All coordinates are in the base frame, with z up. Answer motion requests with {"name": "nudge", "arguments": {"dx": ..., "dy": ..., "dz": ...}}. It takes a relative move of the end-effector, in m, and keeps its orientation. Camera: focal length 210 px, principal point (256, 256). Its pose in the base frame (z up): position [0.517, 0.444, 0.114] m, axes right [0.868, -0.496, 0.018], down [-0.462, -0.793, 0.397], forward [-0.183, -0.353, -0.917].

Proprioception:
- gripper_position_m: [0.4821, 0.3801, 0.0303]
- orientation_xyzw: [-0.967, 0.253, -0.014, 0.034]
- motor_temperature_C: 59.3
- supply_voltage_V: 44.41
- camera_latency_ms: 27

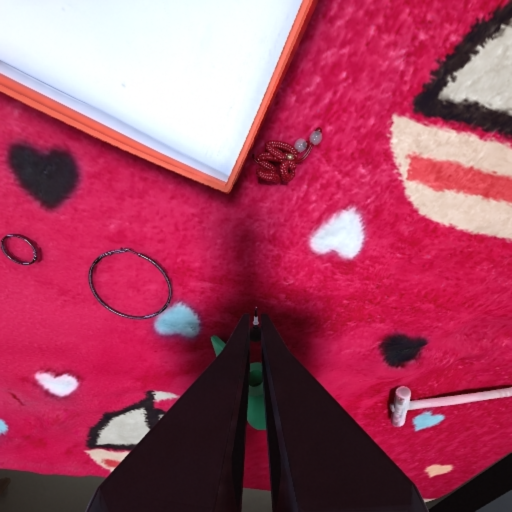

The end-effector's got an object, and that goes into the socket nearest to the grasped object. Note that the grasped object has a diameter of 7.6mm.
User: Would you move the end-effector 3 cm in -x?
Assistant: {"name": "nudge", "arguments": {"dx": -0.0300, "dy": 0.0000, "dz": 0.0000}}

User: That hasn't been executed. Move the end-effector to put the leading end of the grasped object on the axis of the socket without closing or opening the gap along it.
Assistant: {"name": "nudge", "arguments": {"dx": -0.0038, "dy": 0.0015, "dz": 0.0007}}
